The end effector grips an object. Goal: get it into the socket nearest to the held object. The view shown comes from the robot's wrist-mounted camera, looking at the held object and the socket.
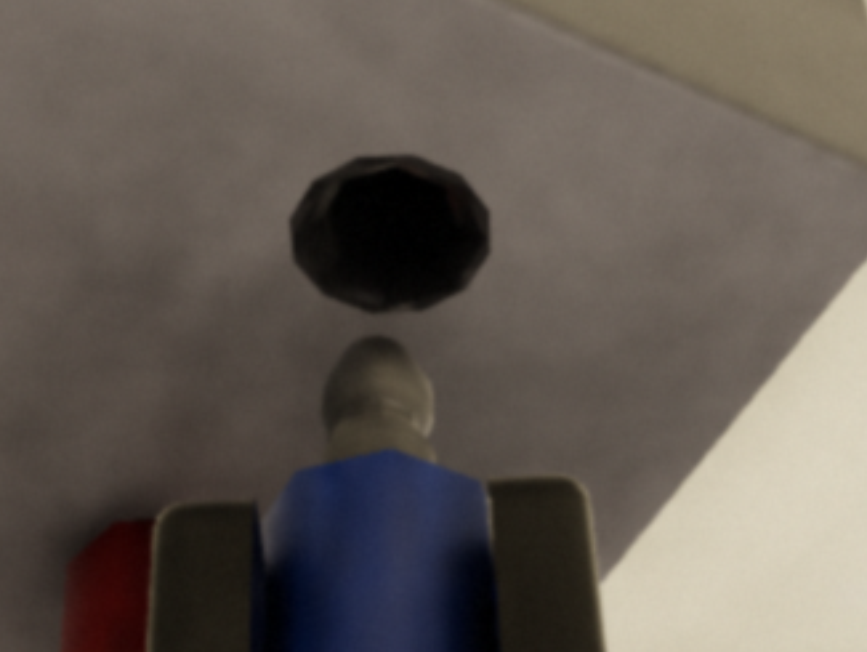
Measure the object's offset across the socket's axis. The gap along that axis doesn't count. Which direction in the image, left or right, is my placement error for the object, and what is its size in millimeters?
Left, 1.5 mm
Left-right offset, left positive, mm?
1.5 mm
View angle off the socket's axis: 38.8°
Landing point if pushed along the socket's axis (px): x=371, y=261
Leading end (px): x=375, y=359
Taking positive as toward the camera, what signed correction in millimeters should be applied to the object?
+2.4 mm
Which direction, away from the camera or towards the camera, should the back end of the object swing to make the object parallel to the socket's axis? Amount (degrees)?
Towards, 0.4°
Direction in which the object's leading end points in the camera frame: [-0.09, -0.75, 0.65]
